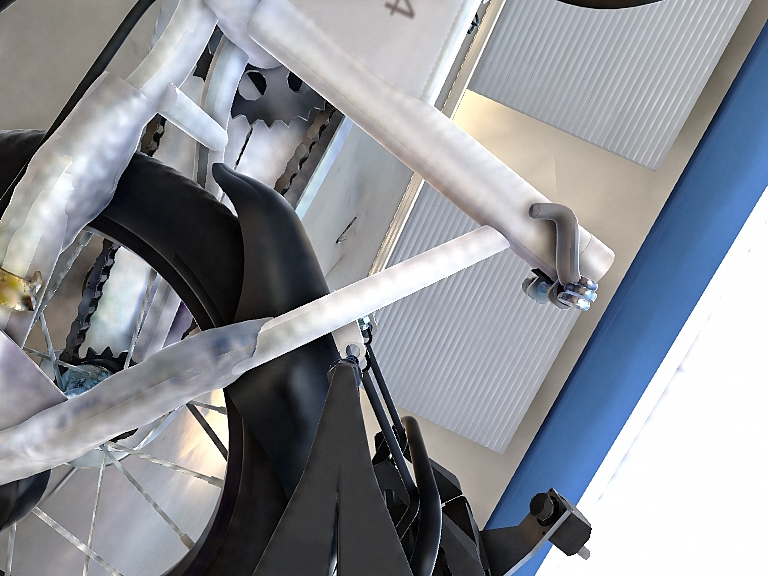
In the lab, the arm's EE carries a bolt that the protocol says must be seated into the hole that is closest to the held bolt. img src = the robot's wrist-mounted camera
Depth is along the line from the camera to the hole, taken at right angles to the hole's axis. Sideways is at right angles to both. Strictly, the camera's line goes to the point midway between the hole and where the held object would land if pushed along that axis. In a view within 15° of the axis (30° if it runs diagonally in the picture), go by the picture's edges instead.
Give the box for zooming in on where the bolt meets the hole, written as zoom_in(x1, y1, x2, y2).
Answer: zoom_in(320, 310, 420, 410)
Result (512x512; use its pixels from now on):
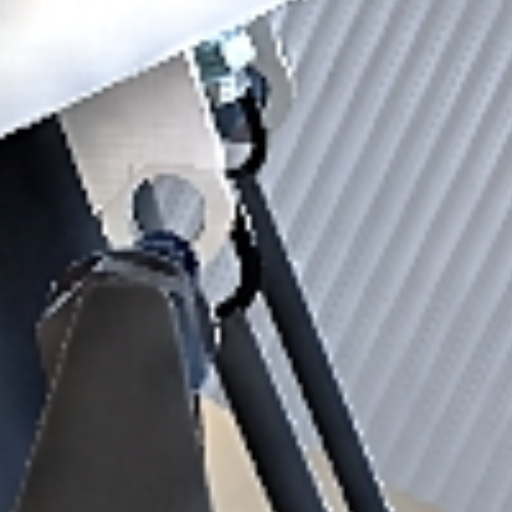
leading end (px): (162, 267)
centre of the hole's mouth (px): (166, 213)
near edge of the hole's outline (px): (183, 178)
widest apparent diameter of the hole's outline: 78 px
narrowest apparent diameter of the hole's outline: 76 px
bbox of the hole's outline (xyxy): [127, 175, 204, 251]
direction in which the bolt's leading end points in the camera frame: [0.04, -0.05, 1.00]
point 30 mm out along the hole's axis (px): (115, 312)
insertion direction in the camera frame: [0.04, -0.07, 1.00]
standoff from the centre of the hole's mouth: 27 mm
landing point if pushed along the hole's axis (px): (200, 185)
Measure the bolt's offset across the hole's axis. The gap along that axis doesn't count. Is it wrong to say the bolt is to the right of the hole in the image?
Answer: No
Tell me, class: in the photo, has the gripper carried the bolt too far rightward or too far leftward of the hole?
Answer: It has carried it too far rightward.
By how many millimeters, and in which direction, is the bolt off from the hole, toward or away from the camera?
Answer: 4 mm toward the camera
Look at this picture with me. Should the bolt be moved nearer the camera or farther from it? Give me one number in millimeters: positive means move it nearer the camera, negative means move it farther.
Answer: -4 mm
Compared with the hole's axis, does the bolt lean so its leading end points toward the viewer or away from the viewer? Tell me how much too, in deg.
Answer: Unclear from this view: probably between 10.0° toward and 21.0° away. A closer look or another angle would help.
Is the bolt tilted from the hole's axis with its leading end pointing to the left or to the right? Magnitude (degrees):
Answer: Hard to tell from this view: somewhere between 11.0° left and 20.0° right. I'd look again from closer, or from another side.
